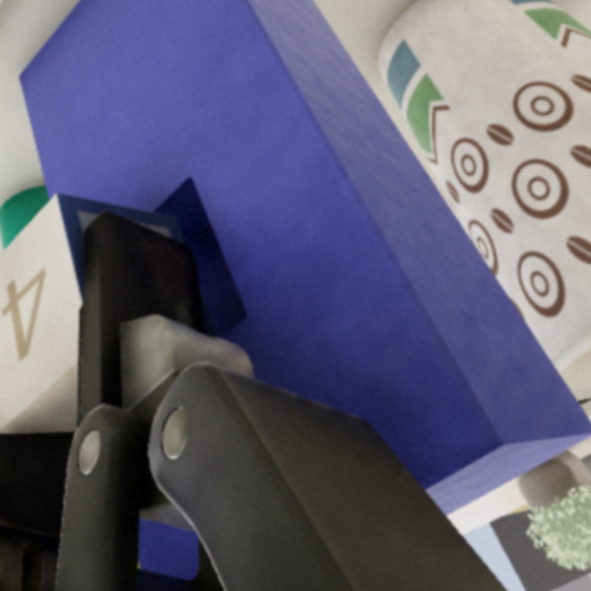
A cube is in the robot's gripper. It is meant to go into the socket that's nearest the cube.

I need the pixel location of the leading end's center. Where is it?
x=153, y=321

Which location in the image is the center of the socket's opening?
x=168, y=284

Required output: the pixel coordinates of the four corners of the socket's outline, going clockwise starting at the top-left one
x=104, y=258, x=190, y=175, x=247, y=315, x=144, y=399

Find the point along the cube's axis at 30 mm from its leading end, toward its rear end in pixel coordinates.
x=26, y=309

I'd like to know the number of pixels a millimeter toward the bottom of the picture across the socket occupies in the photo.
5.2

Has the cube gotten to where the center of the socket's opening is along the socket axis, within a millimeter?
Yes

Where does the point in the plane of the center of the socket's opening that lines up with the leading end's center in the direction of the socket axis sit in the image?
x=156, y=321

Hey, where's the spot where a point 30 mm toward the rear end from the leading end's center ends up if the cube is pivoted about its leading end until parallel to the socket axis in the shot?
x=27, y=314

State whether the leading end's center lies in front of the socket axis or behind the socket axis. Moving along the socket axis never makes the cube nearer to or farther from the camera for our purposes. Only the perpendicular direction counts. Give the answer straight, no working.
Behind

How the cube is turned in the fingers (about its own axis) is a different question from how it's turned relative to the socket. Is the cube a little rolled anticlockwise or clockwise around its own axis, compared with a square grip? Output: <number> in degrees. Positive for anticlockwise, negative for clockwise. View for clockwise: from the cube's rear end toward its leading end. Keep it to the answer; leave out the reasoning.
0

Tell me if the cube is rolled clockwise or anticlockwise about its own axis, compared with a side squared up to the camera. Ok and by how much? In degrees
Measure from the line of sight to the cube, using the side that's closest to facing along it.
Anticlockwise, 33 degrees
